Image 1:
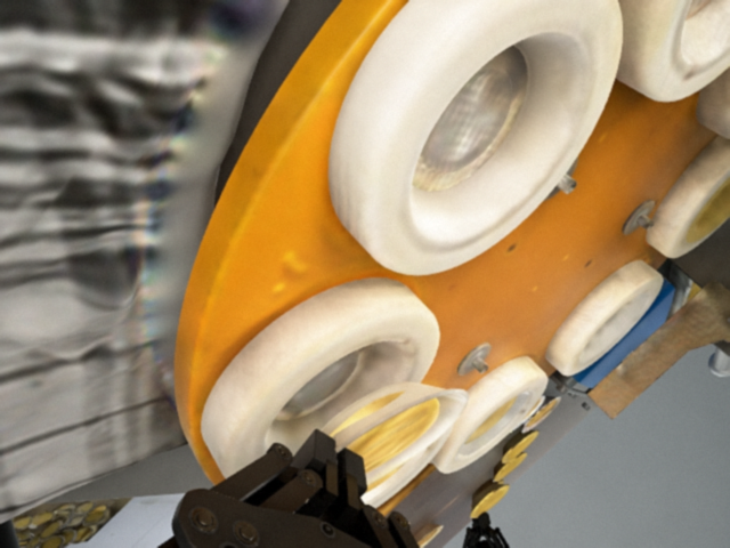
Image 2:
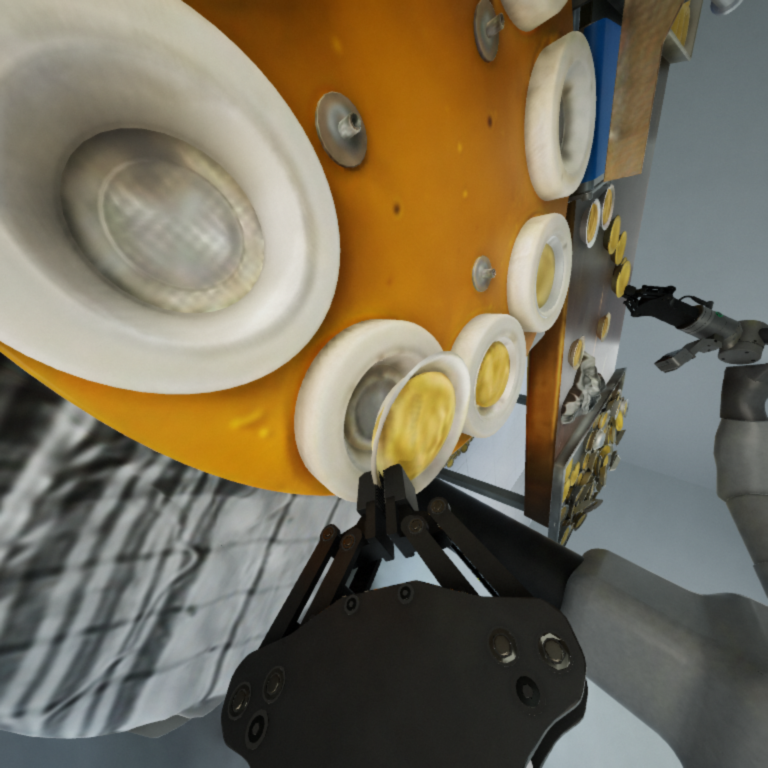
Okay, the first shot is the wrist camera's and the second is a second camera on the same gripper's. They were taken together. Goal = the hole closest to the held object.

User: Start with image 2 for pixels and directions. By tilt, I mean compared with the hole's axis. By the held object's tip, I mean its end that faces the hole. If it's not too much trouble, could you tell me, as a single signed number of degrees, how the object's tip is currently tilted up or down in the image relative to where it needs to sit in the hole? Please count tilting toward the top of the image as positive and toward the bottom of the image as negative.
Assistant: +3.8°
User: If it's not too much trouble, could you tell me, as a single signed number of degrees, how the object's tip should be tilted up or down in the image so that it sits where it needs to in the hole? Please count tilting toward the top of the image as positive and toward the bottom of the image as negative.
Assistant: -3.8°
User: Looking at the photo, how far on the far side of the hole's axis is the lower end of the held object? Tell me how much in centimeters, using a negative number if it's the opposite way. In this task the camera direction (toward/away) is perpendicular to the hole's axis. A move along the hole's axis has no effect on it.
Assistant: -0.7
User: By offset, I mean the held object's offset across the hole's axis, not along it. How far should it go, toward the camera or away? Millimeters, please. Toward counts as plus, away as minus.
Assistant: -7 mm
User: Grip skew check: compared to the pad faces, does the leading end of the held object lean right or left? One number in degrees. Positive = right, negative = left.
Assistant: -42.6
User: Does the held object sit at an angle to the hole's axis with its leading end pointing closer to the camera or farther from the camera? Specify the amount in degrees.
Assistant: closer, 5.8°
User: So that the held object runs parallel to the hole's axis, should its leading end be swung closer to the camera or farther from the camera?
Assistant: farther
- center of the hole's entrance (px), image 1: (341, 404)
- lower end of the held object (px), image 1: (366, 418)
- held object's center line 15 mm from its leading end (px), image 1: (385, 452)
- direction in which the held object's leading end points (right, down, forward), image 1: [-0.49, -0.73, 0.48]
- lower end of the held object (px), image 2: (406, 417)
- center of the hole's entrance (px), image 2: (396, 415)
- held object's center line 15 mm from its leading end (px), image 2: (430, 429)
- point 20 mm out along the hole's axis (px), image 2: (424, 426)
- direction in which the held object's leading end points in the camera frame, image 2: [-0.71, -0.30, 0.64]
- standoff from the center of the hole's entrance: 1.3 cm
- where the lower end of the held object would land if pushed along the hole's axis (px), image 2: (389, 410)
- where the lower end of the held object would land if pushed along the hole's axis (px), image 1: (347, 393)
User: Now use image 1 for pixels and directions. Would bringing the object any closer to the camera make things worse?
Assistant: Yes
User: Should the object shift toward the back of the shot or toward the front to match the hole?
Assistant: Toward the back
